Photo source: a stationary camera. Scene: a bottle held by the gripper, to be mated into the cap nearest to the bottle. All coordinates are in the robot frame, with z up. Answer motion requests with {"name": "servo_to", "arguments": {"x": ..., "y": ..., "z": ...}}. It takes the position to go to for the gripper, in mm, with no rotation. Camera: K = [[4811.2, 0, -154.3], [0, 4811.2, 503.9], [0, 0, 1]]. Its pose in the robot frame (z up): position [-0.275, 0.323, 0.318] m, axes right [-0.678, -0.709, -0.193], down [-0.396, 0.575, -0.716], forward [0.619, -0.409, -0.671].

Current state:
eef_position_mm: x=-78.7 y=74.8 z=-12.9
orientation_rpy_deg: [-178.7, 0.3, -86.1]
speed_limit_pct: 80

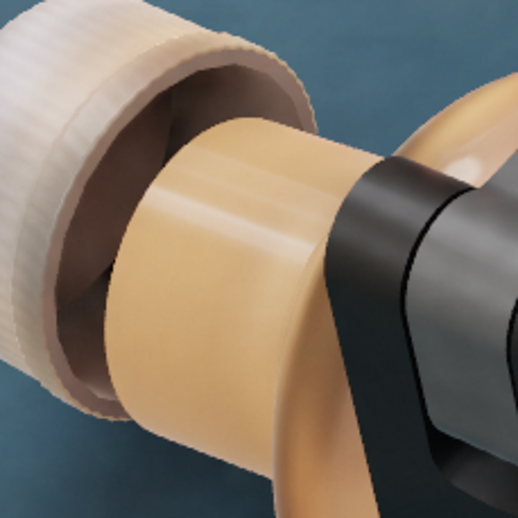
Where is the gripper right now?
x=-78.7 y=74.8 z=-12.9

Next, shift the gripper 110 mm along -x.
{"name": "servo_to", "arguments": {"x": -188.7, "y": 74.8, "z": -12.9}}

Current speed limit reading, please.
80%

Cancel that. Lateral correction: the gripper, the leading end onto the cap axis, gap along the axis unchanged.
{"name": "servo_to", "arguments": {"x": -78.7, "y": 74.5, "z": -9.2}}
